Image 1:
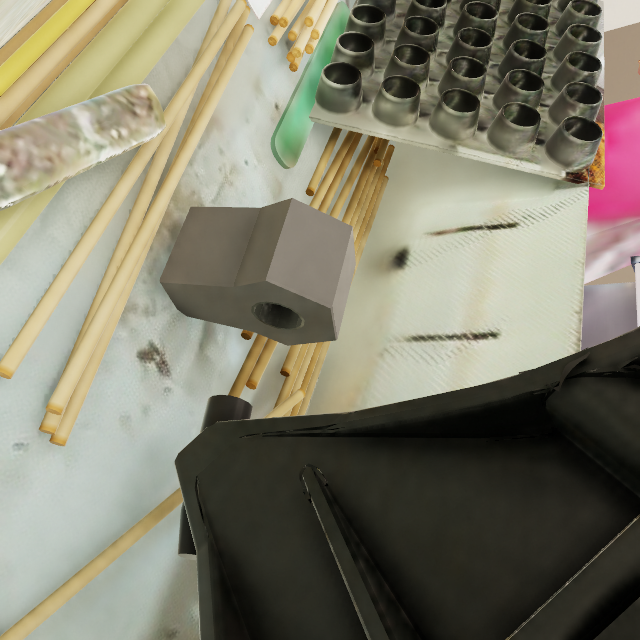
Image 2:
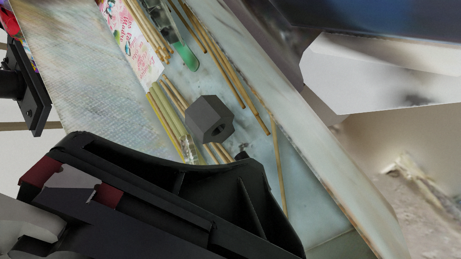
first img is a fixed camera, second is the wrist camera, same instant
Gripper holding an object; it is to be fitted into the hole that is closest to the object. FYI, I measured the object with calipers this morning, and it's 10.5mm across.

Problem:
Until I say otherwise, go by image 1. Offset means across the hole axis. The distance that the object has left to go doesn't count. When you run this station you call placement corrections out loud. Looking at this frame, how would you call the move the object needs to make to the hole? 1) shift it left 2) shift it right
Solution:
2

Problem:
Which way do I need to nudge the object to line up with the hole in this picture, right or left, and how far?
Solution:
Right, 4.5 mm

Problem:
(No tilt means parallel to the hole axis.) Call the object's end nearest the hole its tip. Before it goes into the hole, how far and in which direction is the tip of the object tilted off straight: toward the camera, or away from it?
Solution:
5° away from the camera

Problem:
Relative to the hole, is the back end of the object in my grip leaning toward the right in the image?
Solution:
Yes

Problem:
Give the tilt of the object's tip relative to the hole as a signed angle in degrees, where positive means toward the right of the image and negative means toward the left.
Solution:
-5°
